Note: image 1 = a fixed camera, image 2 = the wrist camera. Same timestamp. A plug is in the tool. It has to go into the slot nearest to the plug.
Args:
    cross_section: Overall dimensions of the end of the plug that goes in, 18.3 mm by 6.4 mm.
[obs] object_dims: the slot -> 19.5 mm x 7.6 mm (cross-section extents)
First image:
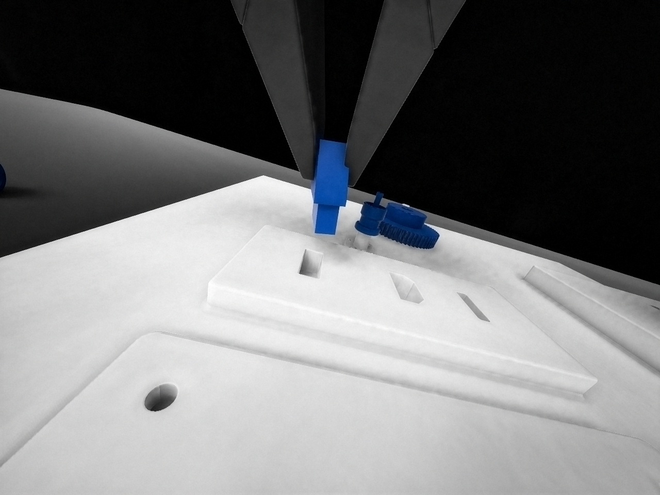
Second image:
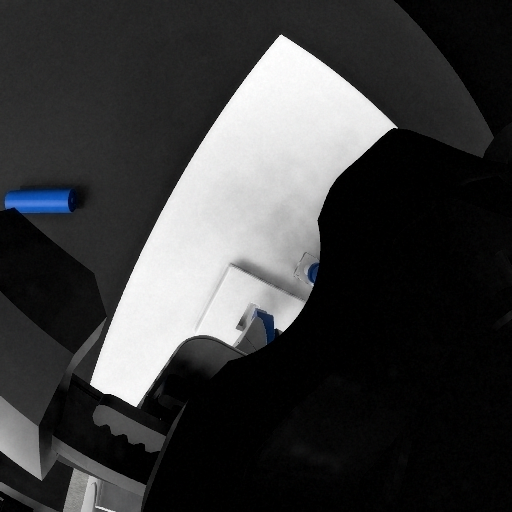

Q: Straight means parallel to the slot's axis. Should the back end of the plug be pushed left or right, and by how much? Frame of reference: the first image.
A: Right, 8°
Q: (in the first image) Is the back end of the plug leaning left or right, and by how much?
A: Left, 8°
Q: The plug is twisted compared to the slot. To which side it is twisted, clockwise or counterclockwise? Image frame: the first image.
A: Counterclockwise
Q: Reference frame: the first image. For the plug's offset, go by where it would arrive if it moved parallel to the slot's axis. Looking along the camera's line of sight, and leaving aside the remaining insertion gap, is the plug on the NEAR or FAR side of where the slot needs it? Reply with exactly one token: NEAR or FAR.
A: FAR
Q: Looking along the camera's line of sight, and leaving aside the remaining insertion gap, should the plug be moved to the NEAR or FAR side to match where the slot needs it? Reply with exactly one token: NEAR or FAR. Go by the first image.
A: NEAR
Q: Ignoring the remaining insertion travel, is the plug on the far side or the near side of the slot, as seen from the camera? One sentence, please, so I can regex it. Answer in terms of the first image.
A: It is on the far side.
